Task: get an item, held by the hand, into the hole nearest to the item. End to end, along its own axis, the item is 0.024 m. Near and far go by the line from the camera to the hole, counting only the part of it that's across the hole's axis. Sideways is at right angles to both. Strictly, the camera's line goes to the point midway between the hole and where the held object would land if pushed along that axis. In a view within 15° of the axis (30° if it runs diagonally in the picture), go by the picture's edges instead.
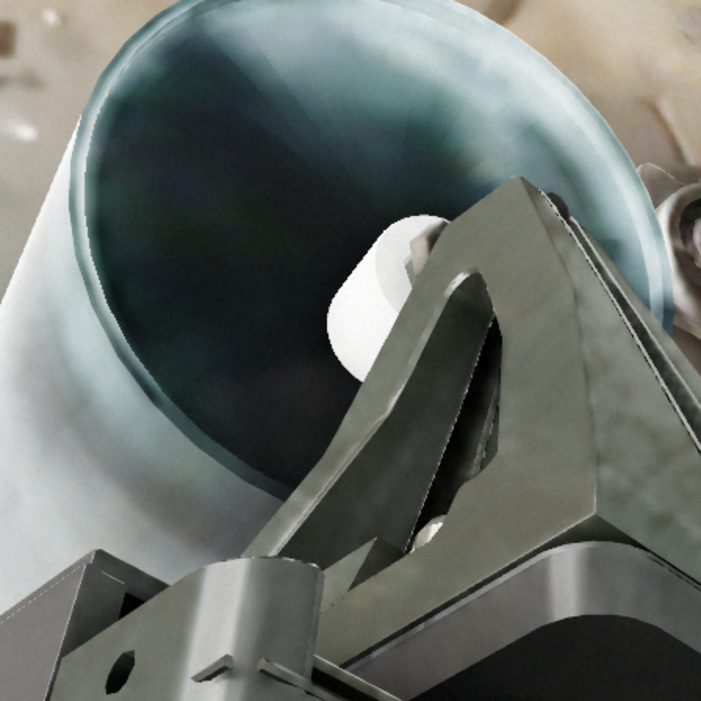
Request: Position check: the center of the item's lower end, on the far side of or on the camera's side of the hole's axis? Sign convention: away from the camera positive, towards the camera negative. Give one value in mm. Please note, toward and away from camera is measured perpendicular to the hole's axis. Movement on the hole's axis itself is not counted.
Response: -1.1
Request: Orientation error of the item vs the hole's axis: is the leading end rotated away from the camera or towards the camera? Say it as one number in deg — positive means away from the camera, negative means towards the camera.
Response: 0.4
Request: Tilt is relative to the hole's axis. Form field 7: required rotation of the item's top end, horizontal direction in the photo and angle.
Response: Left, 18.7°
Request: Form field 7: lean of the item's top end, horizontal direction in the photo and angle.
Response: Right, 18.7°
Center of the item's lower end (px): (432, 258)
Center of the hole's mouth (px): (437, 274)
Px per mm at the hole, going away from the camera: 5.9
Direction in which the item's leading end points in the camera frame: [-0.69, 0.34, 0.64]
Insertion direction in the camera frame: [-0.47, 0.58, 0.67]
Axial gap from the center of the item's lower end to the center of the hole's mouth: 3.2 mm
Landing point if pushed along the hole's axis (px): (423, 270)
